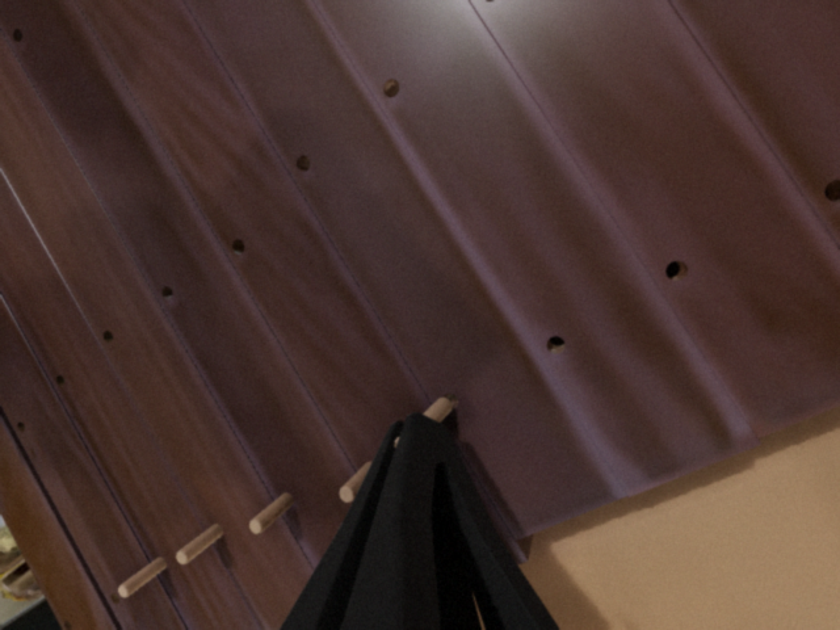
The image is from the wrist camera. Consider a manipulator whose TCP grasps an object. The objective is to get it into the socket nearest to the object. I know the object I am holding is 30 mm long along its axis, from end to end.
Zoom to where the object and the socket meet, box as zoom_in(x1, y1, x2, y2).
zoom_in(380, 340, 520, 480)
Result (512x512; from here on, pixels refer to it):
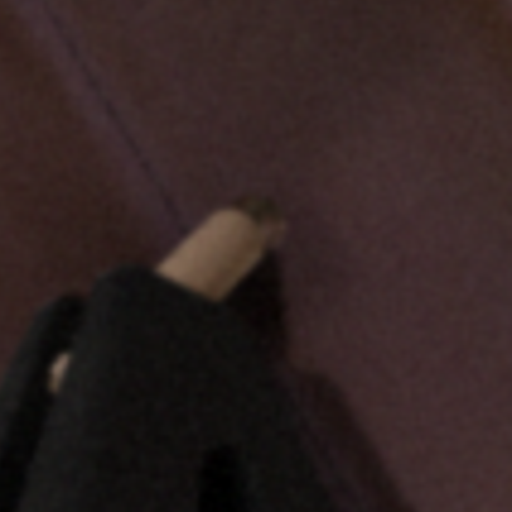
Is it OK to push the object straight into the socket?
No. Tilt the object's rear end 7 deg right and 6 deg up in the image, pivoting on its leading end. Move the object 1.3 mm right and 0.9 mm up in the image. Then guide it straight in.
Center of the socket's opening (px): [256, 223]
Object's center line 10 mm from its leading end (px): [190, 281]
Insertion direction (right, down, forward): [0.33, -0.14, 0.93]
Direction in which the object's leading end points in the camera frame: [0.44, -0.23, 0.87]
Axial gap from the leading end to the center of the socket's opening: 1.4 mm
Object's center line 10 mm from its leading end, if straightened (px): [205, 272]
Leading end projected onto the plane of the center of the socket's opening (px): [242, 230]
